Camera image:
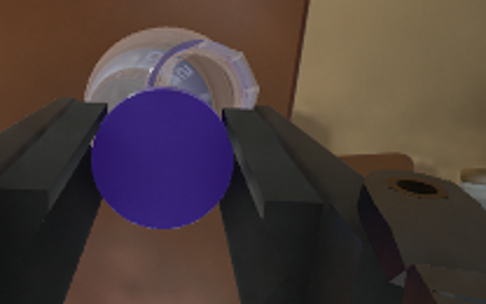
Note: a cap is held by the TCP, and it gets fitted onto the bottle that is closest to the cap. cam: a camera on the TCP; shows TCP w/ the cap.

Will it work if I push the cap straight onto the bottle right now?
Not yet. Swing the cap's tail end 12° right and 8° up in the image, pivoting on its leading end. Shift the cap 14.1 mm right and 15.8 mm up in the image. Then guide it straight on.
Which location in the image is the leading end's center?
[163, 153]
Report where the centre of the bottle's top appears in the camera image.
[211, 92]
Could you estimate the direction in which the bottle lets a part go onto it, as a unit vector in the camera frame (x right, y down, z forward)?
[-0.19, -0.05, 0.98]
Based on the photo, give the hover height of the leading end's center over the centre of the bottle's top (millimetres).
6.3
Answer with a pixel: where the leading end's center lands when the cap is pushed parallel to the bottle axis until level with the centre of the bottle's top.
[158, 152]
